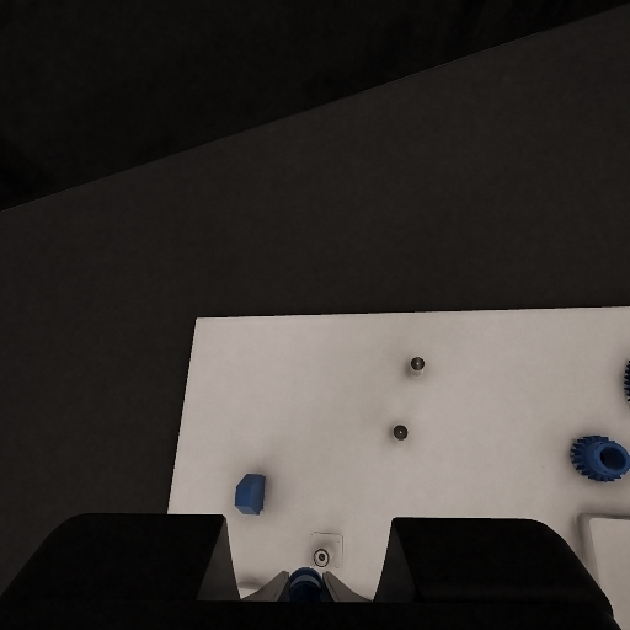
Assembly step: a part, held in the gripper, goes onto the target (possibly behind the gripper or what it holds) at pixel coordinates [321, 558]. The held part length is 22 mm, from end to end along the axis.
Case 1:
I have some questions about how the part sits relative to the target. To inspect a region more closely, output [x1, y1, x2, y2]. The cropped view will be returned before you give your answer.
[260, 500, 390, 630]
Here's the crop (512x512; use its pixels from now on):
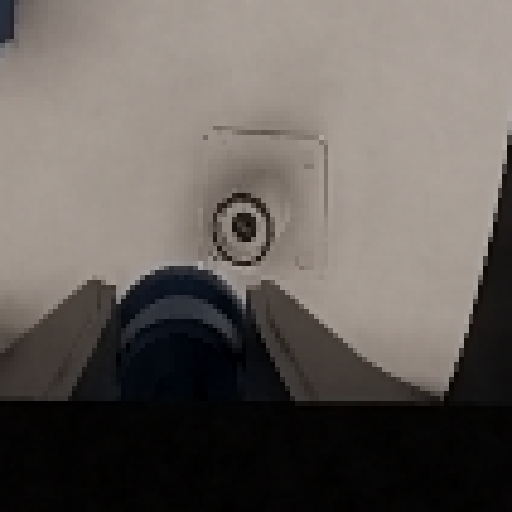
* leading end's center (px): (180, 351)
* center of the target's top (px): (241, 230)
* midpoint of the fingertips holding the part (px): (173, 325)
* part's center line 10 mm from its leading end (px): (179, 387)
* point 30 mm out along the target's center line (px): (192, 293)
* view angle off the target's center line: 16°
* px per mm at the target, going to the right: 7.4
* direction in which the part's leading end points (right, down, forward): [-0.01, 0.34, 0.94]
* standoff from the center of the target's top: 63.3 mm
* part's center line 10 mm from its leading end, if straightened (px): (155, 387)
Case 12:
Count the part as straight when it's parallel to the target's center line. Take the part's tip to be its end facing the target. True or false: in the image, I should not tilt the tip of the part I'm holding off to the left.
True
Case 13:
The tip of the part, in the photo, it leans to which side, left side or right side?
left
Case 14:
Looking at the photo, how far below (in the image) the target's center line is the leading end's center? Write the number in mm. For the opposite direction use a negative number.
-3.5
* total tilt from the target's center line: 12°
